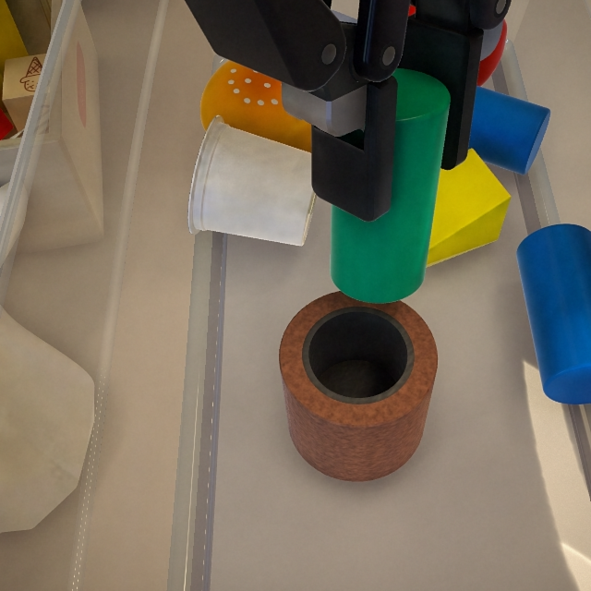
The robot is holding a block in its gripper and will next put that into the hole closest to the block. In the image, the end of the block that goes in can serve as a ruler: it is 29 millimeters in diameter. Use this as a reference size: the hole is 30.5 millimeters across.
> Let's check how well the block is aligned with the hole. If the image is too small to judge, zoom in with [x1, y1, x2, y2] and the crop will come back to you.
[230, 100, 570, 440]
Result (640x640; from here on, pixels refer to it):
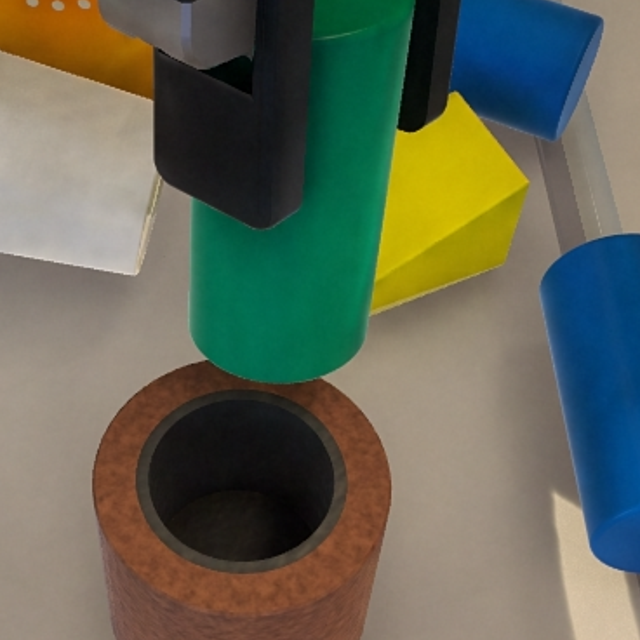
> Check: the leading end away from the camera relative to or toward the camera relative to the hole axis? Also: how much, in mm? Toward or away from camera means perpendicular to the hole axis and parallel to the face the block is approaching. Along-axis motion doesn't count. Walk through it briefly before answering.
Leading end at (277, 327), hole at (240, 477)
Gap along the axis ≈ 16.6 mm
Pushed straight in, it lands at (273, 384)
Its miss has a component of 94.8 px away from the camera
Scale that way ≈ 5.08 px/mm
Offset = 94.8 / 5.08 = 18.7 mm
Answer: Away, 18.7 mm
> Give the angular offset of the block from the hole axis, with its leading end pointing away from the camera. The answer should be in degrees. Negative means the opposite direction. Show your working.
If it were straight, the block would be seen about 36° from end-on
It's seen about 50° from end-on
Its upper end leans 50 - 36 = 14° away from the camera, so its leading end points toward the camera
Answer: -14
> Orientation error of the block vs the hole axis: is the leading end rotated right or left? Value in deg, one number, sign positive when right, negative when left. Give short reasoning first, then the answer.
Leading end at (277, 327)
10 mm back along its center line: (280, 277)
If it were straight, that would be at (279, 289)
The difference has a component of 0.6 px right
At about 6.46 px/mm, that's 0.6 / 6.46 = 0.1 mm
Its upper end leans asin(0.1 / 10) = 1° that way, so its leading end points left
Answer: -1
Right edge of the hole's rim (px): (335, 483)
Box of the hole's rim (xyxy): [148, 399, 334, 561]
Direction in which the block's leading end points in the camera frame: [0.02, 0.75, 0.66]
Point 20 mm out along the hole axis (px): (243, 411)
